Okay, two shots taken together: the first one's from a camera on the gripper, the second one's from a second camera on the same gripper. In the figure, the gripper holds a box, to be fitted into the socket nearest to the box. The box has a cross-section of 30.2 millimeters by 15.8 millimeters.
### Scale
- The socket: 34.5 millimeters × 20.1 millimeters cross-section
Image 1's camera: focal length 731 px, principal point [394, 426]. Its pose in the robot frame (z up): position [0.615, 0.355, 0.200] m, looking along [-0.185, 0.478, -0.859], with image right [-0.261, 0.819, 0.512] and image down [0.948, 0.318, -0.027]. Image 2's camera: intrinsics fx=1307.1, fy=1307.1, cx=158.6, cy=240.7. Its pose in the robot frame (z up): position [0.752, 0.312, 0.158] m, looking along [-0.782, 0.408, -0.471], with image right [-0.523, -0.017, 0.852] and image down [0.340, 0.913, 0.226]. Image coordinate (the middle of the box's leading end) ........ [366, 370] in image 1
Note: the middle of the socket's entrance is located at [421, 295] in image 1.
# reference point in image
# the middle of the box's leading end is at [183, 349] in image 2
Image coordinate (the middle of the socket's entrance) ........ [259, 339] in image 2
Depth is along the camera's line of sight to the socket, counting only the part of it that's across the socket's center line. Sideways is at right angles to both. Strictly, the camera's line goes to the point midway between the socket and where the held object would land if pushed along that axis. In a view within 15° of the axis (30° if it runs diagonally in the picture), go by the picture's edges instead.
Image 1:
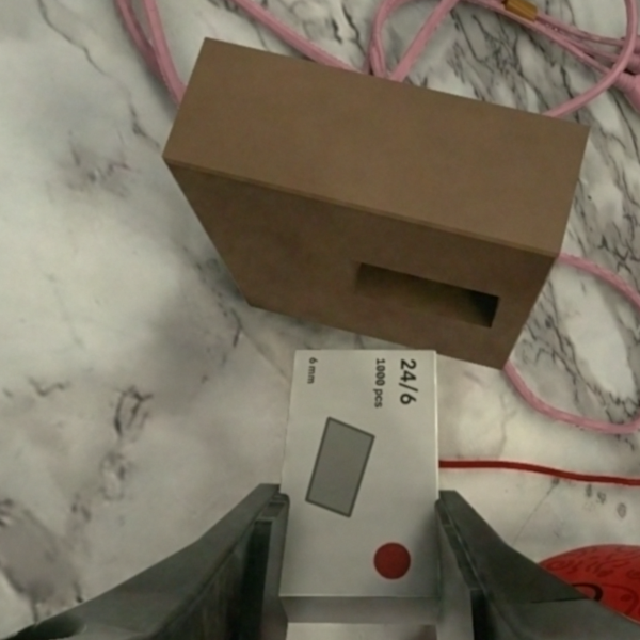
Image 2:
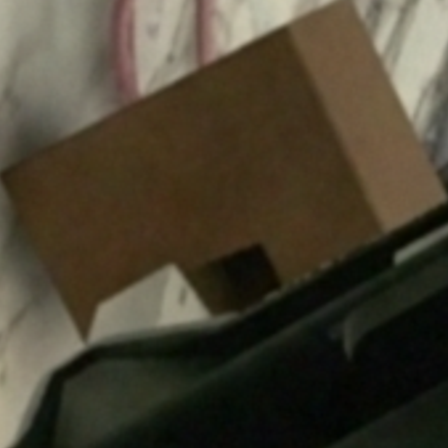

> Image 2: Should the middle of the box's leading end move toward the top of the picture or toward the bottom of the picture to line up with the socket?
Down
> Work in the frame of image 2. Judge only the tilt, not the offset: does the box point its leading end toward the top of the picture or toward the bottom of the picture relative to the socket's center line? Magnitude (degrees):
Up, 19°
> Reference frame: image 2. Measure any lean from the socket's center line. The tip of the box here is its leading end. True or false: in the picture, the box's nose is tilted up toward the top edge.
True
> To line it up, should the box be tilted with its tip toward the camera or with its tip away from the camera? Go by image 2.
Tilt it 17° with its tip toward the camera.
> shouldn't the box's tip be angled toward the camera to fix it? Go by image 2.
yes
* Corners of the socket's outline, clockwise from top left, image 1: [344, 258], [501, 297], [490, 328], [351, 293]
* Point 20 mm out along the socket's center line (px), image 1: [398, 378]
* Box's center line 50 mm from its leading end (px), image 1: [357, 586]
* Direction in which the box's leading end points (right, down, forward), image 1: [0.01, -0.85, 0.53]
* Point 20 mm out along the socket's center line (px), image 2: [207, 384]
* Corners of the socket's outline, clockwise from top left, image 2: [179, 273], [260, 242], [342, 407], [258, 431]
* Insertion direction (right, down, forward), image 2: [0.52, -0.34, 0.78]
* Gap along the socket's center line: 20 mm
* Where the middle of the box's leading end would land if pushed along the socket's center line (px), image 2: [237, 306]
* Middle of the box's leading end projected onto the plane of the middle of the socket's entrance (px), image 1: [390, 289]
